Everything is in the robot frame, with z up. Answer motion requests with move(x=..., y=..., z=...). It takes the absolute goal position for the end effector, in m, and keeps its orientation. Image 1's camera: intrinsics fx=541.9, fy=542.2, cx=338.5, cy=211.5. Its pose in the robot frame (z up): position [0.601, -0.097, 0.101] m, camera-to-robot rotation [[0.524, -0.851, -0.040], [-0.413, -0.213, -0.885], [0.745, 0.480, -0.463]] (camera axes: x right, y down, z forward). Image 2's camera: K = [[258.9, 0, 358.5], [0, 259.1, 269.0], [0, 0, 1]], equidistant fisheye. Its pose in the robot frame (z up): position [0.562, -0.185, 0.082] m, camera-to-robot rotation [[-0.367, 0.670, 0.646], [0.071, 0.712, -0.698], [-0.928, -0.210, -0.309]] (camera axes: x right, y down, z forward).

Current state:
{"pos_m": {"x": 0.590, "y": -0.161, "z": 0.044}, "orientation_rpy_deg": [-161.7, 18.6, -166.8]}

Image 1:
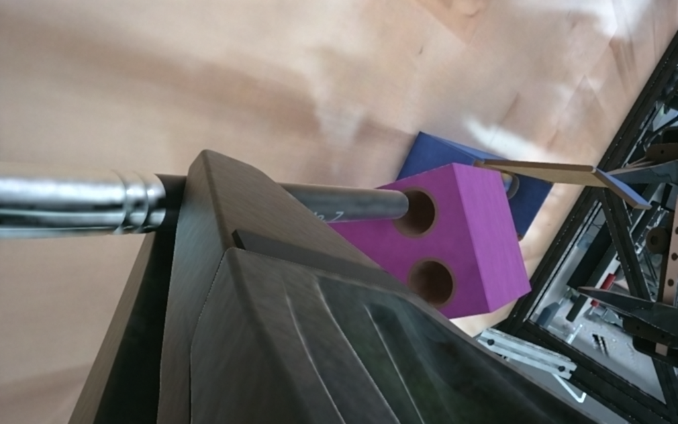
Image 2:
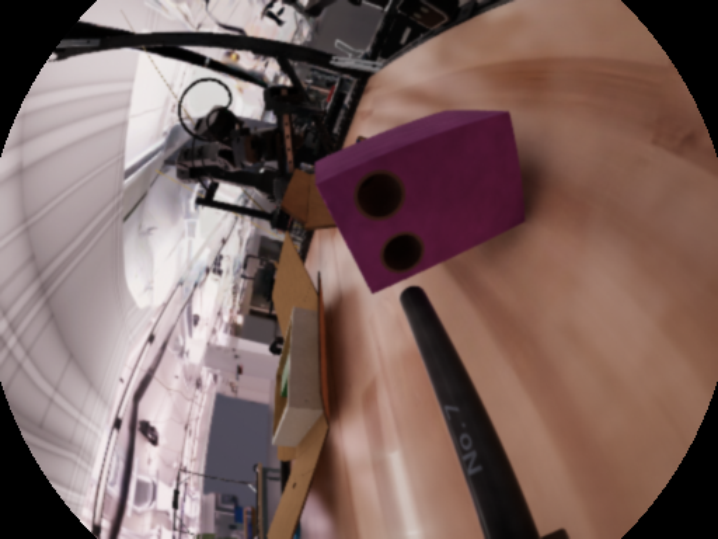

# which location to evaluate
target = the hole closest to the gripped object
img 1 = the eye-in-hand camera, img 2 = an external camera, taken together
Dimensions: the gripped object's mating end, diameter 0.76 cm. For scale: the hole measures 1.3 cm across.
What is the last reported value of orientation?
[-161.7, 18.6, -166.8]
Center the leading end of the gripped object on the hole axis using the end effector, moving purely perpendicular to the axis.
move(x=0.587, y=-0.162, z=0.042)
